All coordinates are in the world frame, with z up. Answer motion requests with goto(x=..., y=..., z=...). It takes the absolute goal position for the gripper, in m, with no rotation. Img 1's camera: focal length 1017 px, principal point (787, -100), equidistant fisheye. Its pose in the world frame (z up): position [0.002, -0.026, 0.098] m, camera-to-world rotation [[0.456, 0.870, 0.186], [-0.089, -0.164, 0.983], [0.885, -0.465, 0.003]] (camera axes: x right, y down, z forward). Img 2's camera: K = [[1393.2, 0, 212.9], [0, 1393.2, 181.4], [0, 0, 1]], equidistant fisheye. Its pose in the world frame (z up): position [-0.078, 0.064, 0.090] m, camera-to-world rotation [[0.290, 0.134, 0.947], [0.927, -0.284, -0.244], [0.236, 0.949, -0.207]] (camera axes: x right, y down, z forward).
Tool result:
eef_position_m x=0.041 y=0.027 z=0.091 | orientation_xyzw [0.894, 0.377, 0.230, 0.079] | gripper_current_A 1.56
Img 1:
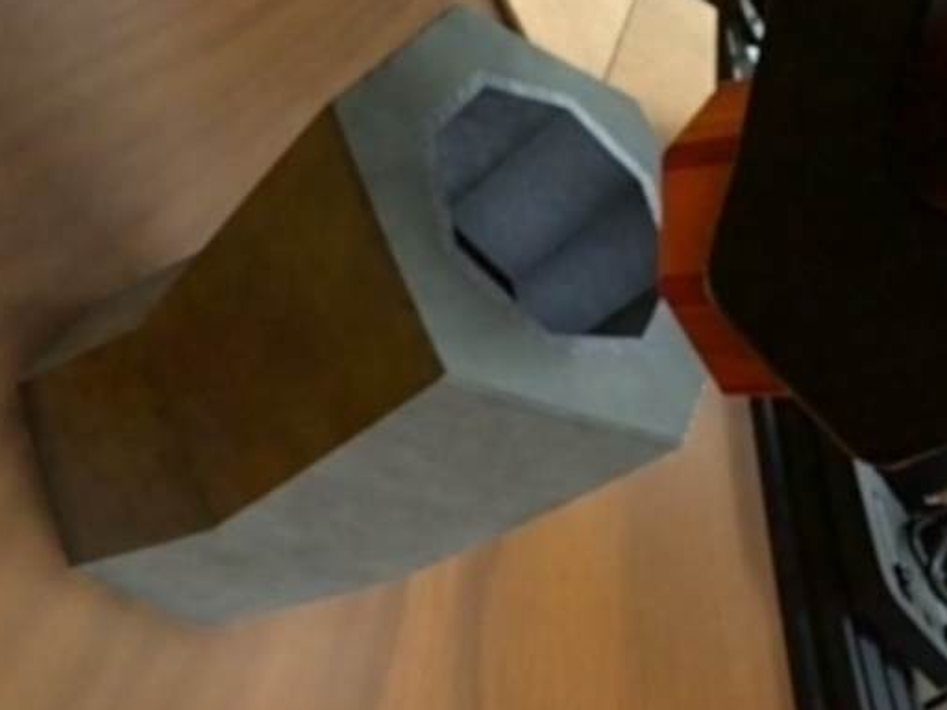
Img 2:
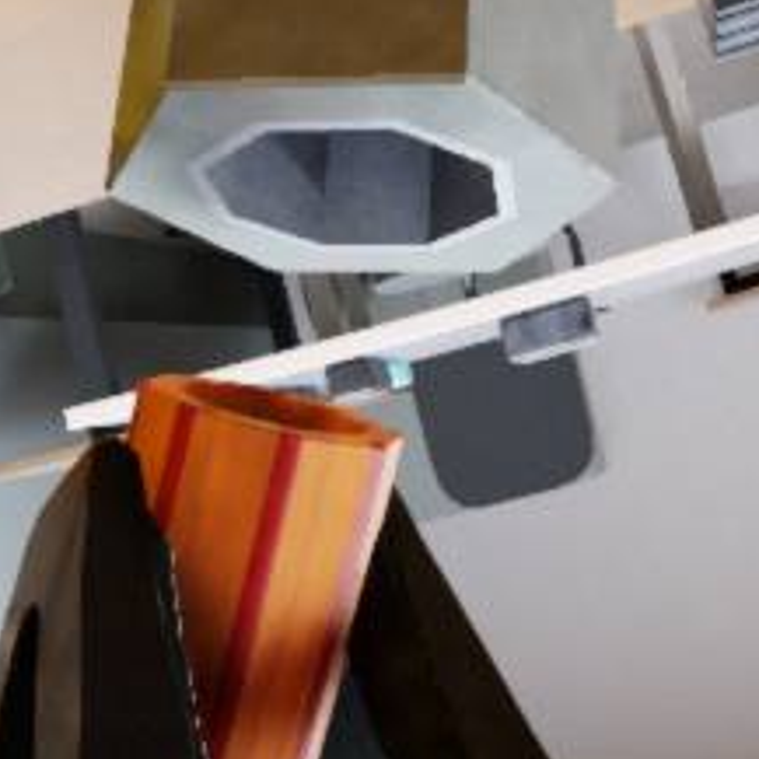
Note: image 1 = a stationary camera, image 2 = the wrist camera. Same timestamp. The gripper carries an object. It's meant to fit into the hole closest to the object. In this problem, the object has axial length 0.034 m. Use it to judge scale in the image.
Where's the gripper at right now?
x=0.041 y=0.027 z=0.091
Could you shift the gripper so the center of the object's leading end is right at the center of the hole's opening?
goto(x=0.037, y=0.039, z=0.076)
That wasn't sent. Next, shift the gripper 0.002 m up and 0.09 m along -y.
goto(x=0.041, y=-0.063, z=0.093)
